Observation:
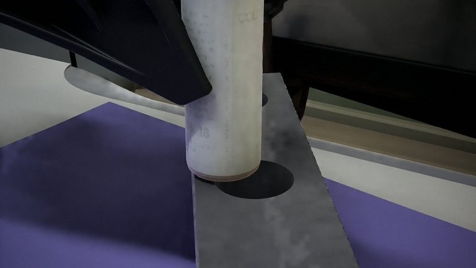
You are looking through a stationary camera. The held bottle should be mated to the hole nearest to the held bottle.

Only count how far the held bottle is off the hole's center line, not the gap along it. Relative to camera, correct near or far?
Near

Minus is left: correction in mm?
9.6 mm

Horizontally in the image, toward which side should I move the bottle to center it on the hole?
The right.

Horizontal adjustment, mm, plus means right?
9.6 mm
